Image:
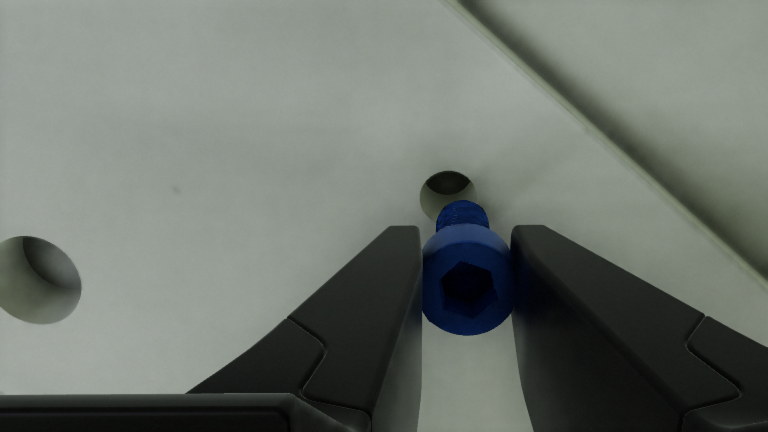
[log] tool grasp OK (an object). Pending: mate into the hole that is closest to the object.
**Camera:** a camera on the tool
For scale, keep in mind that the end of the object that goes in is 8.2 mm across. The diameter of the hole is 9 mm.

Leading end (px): [462, 223]
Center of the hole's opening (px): [448, 198]
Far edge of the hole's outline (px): [449, 224]
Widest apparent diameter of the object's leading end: 52 px
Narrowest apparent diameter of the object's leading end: 49 px
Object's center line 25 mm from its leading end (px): [466, 280]
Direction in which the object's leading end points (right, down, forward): [0.07, -0.29, 0.96]
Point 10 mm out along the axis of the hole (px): [449, 221]
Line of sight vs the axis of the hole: 20°
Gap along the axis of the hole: 2.8 mm
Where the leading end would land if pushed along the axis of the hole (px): [461, 217]

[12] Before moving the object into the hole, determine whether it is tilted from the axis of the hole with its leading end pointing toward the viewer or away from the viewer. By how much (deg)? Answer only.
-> Away, 5°

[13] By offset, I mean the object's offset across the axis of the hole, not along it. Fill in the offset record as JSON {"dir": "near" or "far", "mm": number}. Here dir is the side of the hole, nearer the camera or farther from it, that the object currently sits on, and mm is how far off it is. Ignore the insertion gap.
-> {"dir": "far", "mm": 3.5}

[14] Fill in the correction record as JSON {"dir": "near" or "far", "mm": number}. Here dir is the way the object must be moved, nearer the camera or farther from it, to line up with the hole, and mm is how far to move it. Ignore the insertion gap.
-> {"dir": "near", "mm": 3.5}
